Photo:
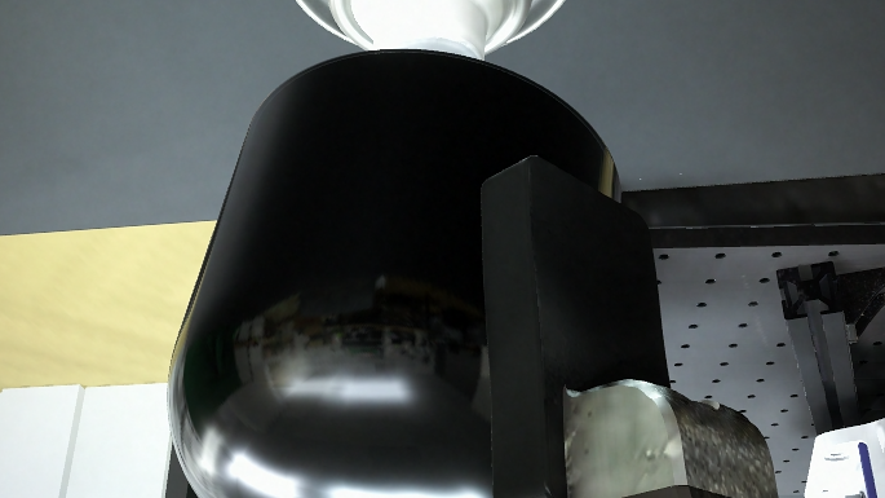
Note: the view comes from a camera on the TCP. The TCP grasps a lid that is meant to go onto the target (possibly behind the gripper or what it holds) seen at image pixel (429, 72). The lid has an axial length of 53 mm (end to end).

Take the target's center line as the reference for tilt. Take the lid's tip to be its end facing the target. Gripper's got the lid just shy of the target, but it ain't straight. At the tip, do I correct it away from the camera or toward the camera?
Toward
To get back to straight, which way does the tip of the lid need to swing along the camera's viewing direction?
Toward the camera
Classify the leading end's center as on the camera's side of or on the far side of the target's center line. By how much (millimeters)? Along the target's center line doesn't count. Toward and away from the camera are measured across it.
2 mm to the camera's side
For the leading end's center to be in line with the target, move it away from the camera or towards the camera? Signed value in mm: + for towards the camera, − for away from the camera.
-2
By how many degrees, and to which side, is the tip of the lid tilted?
9° to the right
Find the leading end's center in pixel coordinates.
(430, 190)
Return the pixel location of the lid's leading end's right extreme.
(619, 212)
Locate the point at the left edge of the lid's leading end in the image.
(246, 169)
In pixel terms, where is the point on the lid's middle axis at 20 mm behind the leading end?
(407, 308)
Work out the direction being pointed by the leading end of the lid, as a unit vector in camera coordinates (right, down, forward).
[0.14, -0.77, 0.62]
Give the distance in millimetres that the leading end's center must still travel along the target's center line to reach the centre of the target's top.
22 mm
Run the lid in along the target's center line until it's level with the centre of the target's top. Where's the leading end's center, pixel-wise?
(430, 66)
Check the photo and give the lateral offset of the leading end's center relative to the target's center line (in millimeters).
2
